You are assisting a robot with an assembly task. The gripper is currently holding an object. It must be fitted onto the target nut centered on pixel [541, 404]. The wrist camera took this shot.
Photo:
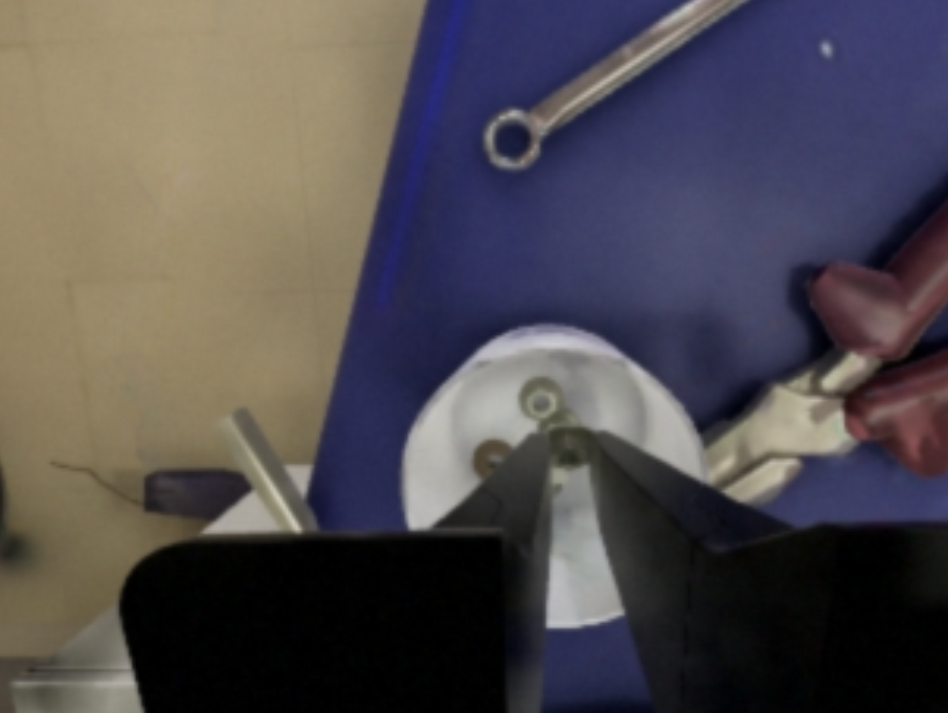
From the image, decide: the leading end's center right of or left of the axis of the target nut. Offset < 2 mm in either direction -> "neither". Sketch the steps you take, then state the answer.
Leading end at [567, 439], target nut at [541, 404]
Gap along the axis ≈ 29.5 mm
Pushed straight on, it lands at [561, 400]
Its miss has a component of 19.9 px right
Scale that way ≈ 3.38 px/mm
Offset = 19.9 / 3.38 = 5.9 mm
=> right
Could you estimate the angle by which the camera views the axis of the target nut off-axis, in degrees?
18°
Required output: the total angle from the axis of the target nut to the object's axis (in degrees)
37°
